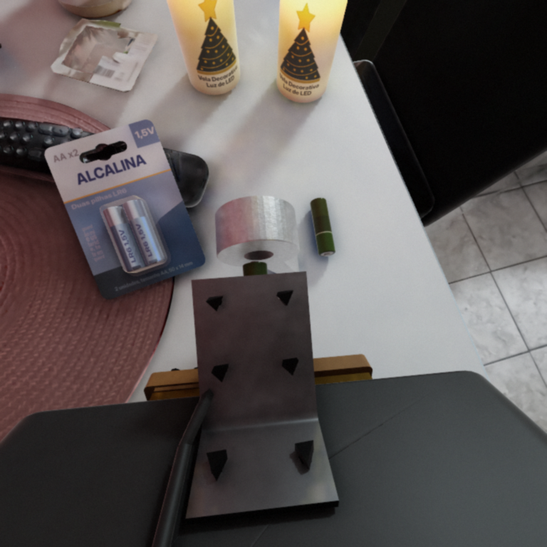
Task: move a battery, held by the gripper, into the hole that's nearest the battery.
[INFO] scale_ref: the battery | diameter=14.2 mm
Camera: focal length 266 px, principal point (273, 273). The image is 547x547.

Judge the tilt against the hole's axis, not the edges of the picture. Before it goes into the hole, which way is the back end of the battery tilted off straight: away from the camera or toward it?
The back end is tilted 5.6° away from the camera.
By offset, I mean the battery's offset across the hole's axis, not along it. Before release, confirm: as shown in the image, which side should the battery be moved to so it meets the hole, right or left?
Right
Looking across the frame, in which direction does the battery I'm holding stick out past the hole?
To the left.
